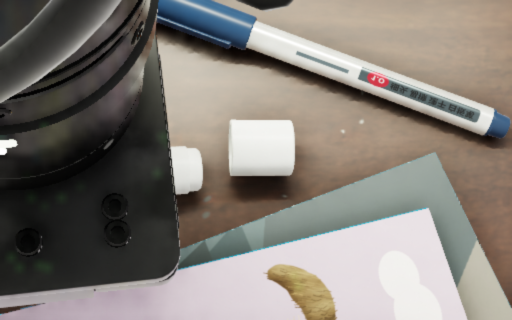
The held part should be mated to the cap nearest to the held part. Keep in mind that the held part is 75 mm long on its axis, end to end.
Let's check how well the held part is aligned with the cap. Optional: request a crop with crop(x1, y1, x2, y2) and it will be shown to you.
crop(130, 100, 290, 260)
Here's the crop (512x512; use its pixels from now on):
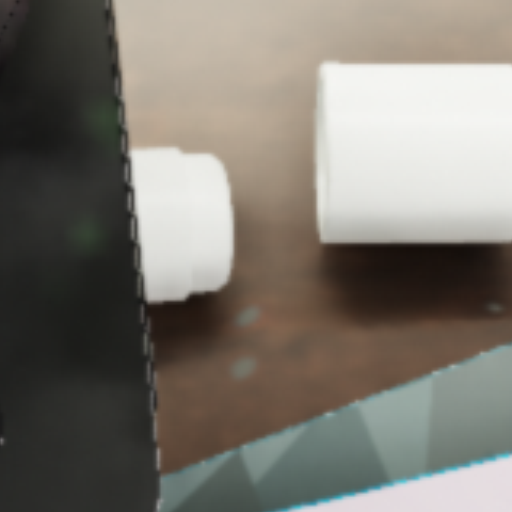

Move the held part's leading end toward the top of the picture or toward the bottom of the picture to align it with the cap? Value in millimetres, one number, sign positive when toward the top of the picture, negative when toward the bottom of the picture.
7.4

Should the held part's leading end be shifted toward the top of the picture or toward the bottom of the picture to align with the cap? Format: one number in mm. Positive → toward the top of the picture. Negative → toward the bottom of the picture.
7.4

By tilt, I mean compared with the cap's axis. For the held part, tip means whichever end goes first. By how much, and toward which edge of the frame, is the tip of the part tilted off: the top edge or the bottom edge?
3° toward the top edge

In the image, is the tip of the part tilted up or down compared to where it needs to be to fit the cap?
up

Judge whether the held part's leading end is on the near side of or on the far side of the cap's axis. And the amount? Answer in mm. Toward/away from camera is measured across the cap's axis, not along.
Can't tell exactly from this view: somewhere between 7.0 mm to the near side and 17.0 mm to the far side. A closer look or another angle would help.

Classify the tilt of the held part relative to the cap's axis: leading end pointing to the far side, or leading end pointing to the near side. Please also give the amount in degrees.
10° to the far side

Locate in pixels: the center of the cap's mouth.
[320, 153]

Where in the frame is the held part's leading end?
[220, 221]

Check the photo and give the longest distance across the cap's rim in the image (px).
156

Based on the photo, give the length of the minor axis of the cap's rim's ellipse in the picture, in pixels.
9

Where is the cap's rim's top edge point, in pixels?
[320, 75]

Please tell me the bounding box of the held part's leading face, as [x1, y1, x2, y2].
[207, 153, 234, 290]

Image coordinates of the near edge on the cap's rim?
[325, 152]

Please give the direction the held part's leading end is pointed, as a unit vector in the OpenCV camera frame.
[0.97, -0.05, 0.25]

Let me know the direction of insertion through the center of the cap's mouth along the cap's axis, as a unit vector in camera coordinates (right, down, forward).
[1.00, 0.00, 0.09]

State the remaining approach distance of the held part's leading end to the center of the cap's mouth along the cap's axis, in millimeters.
10.9 mm

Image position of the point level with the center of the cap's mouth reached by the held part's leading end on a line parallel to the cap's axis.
[320, 221]

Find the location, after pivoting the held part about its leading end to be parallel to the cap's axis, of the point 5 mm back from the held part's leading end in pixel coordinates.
[174, 222]

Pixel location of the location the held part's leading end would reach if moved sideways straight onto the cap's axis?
[220, 153]
